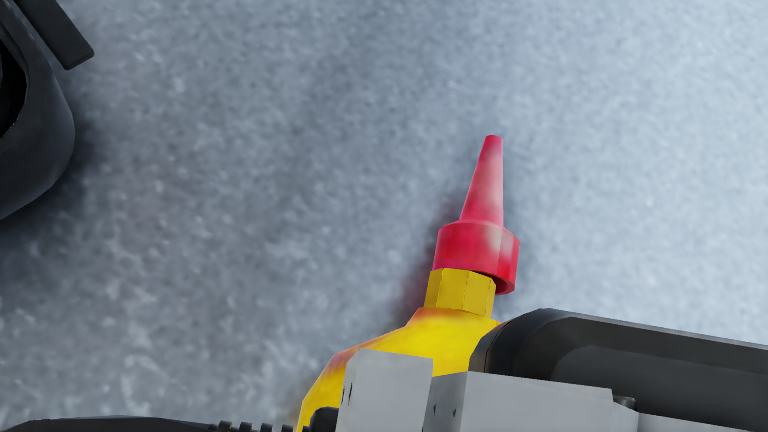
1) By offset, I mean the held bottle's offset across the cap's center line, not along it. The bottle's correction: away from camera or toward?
Away from the camera.

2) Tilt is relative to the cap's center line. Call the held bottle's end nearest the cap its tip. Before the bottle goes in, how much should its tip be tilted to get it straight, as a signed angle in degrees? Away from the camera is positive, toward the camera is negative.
+3°

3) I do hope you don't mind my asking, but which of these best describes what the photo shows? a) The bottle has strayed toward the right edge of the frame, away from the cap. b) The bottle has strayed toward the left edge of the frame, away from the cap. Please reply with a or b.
b

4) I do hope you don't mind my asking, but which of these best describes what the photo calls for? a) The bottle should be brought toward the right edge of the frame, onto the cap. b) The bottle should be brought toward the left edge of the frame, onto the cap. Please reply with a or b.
a
